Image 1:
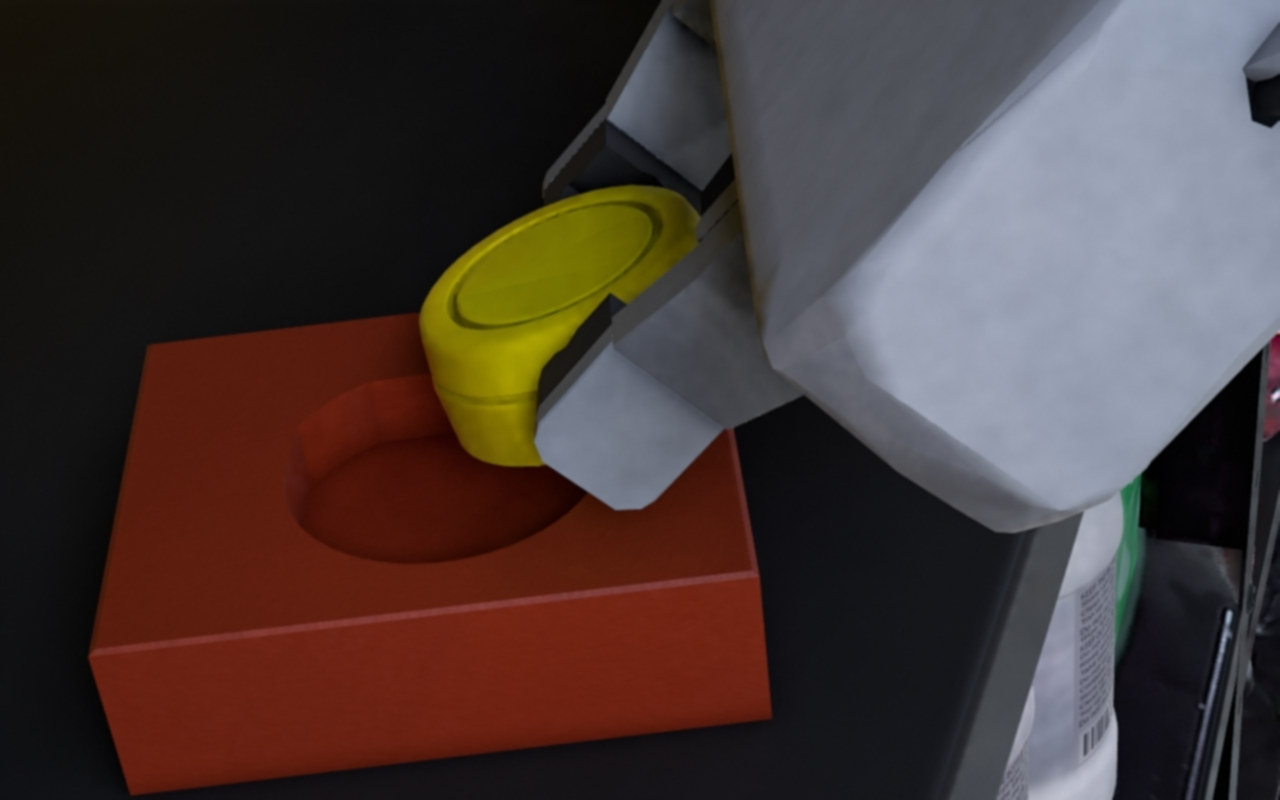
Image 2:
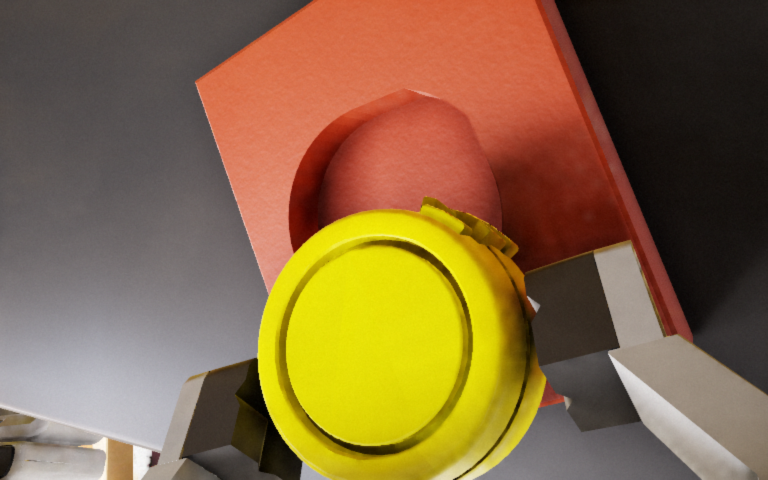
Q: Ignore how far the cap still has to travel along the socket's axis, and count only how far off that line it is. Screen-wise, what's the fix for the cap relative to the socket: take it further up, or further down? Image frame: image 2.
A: Take it further up on the screen.
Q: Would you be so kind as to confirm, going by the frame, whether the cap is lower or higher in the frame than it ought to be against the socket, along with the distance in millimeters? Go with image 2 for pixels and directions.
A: Lower, 23.6 mm
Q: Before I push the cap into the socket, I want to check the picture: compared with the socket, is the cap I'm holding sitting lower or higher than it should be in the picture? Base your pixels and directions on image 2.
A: lower
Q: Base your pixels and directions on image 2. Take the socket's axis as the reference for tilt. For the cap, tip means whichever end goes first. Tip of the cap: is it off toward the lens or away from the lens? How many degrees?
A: Away from the lens, 5°
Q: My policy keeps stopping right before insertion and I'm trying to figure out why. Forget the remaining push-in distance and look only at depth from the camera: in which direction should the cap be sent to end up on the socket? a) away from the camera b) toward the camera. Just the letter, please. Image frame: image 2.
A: a
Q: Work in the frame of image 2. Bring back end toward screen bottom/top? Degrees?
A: Toward screen bottom, 17°
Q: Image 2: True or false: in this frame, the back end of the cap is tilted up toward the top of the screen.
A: True
